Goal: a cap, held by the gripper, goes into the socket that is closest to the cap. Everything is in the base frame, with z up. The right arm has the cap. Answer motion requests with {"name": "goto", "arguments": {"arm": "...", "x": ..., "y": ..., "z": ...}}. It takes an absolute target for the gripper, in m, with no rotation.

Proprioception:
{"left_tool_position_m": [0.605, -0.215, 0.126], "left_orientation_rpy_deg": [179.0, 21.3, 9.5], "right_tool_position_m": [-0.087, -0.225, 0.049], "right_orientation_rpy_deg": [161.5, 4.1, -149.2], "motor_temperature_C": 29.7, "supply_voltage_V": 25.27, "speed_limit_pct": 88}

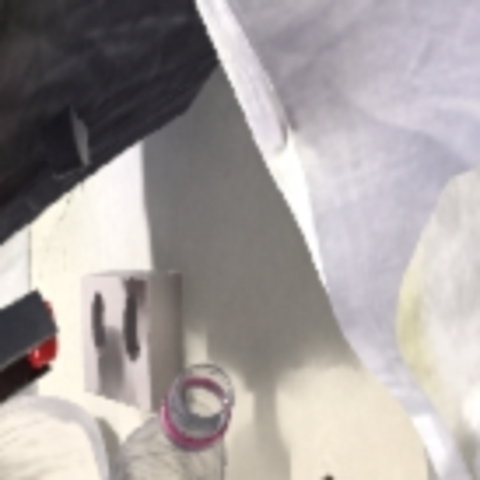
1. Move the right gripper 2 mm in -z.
{"name": "goto", "arguments": {"arm": "right", "x": -0.087, "y": -0.225, "z": 0.047}}

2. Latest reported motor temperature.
29.7 C
